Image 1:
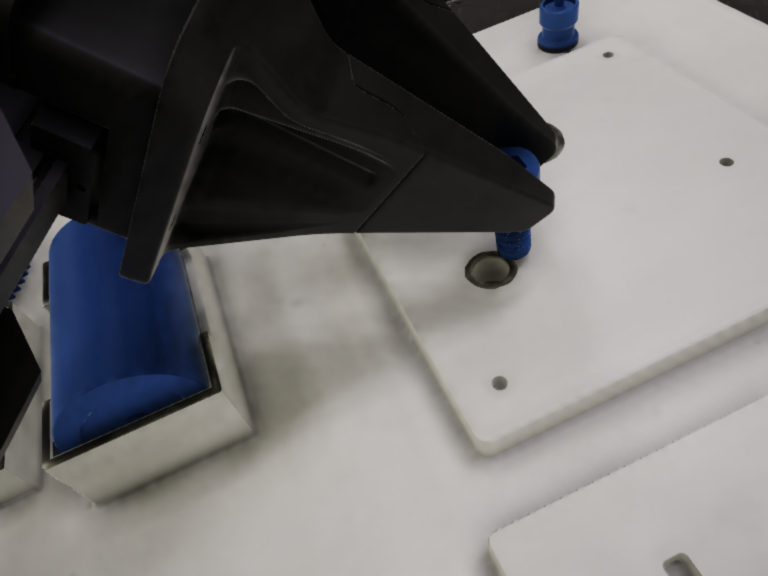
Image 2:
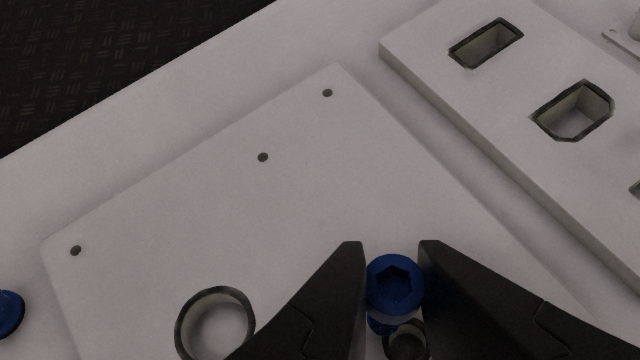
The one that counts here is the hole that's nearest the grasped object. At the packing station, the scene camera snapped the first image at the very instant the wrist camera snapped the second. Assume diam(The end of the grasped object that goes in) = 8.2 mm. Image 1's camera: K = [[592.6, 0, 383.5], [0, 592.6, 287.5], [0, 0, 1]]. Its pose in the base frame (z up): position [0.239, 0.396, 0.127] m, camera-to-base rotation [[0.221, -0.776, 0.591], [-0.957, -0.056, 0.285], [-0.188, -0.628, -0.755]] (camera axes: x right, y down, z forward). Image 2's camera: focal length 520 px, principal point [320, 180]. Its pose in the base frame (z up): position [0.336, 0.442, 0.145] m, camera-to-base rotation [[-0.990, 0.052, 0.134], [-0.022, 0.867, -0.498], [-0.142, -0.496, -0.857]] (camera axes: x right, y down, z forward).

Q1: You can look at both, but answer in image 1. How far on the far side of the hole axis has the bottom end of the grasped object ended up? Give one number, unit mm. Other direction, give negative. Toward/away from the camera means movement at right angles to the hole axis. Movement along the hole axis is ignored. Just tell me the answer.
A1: +5
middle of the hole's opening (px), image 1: [490, 269]
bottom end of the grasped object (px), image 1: [513, 247]
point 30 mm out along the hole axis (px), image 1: [483, 174]
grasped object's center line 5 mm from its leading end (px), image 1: [512, 234]
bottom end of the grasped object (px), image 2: [383, 319]
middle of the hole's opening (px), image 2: [407, 342]
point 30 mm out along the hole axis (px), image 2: [407, 306]
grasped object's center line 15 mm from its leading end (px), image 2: [388, 301]
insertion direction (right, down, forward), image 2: [0.14, 0.50, 0.86]
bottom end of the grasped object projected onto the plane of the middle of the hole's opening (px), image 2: [383, 321]
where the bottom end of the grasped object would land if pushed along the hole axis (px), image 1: [514, 253]
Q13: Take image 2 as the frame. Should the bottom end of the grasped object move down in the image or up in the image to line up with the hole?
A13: down
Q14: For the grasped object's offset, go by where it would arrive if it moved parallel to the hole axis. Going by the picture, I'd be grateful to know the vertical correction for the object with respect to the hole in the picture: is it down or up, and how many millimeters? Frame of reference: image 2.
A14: Down, 5 mm
